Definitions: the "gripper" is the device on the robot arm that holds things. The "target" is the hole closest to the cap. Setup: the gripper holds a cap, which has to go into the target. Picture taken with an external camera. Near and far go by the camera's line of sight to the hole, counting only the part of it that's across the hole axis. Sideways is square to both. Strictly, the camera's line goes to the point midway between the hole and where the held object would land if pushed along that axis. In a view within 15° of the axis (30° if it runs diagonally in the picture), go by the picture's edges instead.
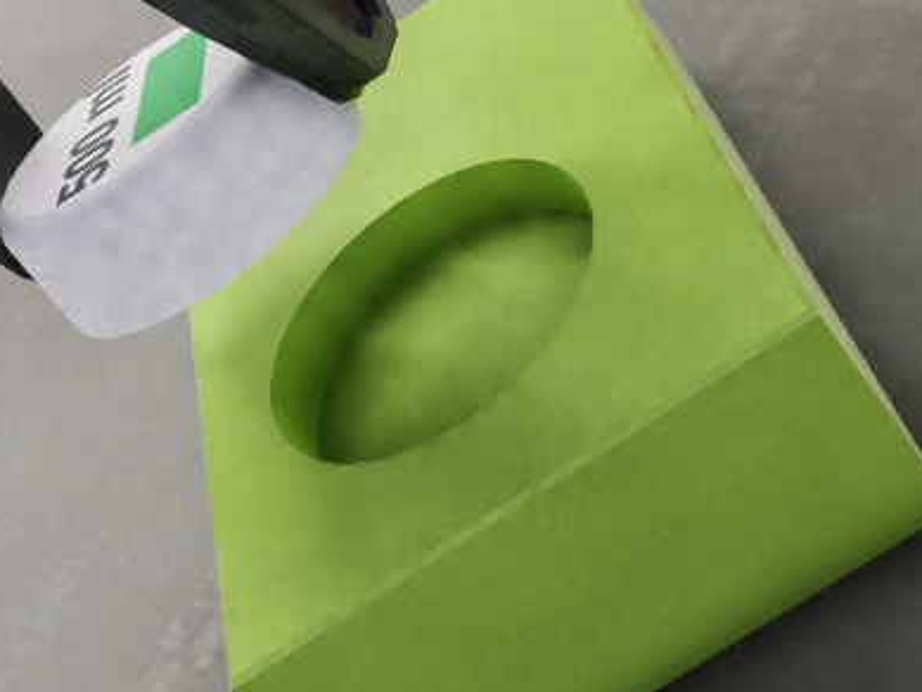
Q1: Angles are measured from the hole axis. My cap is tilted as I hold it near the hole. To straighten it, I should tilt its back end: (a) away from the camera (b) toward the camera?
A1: b
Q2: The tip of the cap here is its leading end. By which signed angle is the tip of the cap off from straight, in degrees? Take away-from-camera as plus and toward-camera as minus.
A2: -8°
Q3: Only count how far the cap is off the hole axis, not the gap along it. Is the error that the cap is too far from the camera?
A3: Yes
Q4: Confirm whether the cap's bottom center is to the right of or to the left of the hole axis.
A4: left
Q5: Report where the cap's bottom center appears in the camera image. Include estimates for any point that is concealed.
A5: (215, 211)
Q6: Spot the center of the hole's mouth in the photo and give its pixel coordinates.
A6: (426, 303)
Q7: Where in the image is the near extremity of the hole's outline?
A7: (508, 385)
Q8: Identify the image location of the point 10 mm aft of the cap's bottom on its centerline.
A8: (146, 128)
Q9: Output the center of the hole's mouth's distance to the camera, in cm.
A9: 16.7 cm
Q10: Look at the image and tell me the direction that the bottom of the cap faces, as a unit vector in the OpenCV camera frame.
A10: [0.54, 0.70, 0.47]
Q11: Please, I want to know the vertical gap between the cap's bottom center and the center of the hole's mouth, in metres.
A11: 0.0155
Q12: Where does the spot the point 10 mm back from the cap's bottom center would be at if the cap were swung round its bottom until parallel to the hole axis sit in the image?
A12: (144, 137)
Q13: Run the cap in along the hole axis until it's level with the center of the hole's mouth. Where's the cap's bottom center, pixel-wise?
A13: (317, 316)
